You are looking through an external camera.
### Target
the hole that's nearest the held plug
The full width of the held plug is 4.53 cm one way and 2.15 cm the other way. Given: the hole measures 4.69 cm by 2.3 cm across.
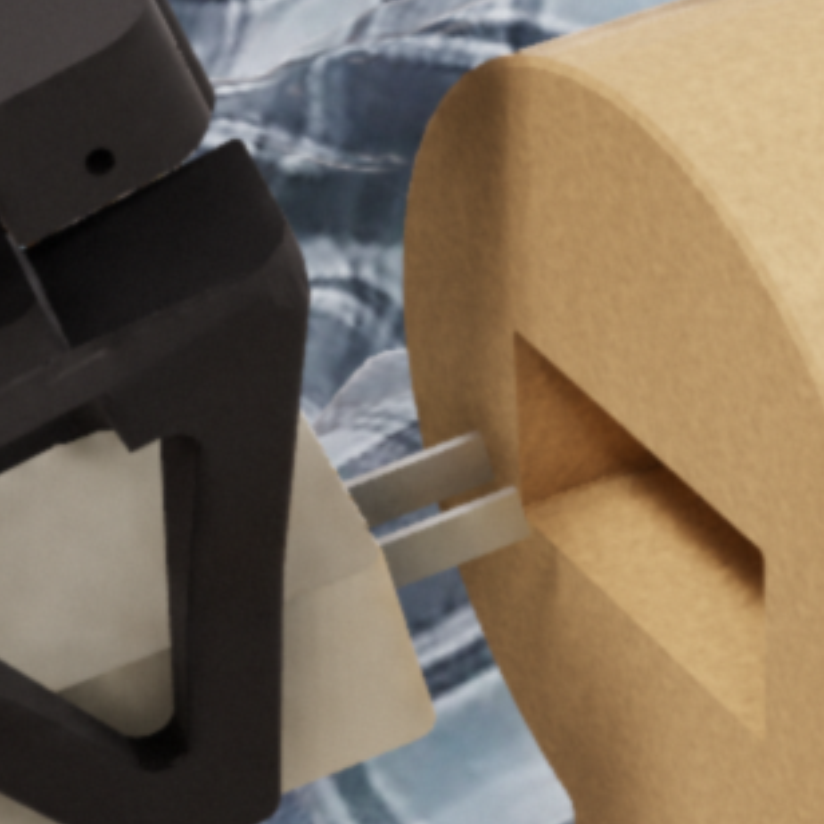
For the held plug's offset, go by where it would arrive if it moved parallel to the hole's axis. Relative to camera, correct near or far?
Near
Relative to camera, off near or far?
Far
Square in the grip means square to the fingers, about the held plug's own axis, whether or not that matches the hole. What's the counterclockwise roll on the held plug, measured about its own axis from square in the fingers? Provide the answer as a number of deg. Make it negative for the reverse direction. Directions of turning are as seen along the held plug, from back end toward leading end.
6
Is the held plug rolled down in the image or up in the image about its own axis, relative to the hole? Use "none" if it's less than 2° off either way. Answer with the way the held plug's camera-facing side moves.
Up
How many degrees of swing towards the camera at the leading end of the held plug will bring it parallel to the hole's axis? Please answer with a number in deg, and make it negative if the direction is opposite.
-16
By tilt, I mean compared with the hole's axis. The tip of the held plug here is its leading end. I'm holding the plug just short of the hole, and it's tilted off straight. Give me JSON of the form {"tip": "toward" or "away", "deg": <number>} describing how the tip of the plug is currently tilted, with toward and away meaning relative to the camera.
{"tip": "toward", "deg": 16}
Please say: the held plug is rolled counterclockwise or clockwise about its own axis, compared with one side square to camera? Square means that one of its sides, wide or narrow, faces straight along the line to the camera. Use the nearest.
Clockwise
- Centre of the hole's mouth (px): (636, 532)
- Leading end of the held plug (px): (504, 482)
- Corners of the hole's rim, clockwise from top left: (513, 327), (764, 552), (765, 744), (522, 513)
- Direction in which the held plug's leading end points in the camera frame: [0.92, -0.37, 0.11]
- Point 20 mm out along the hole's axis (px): (462, 597)
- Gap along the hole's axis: 2.5 mm
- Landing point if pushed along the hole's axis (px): (525, 474)
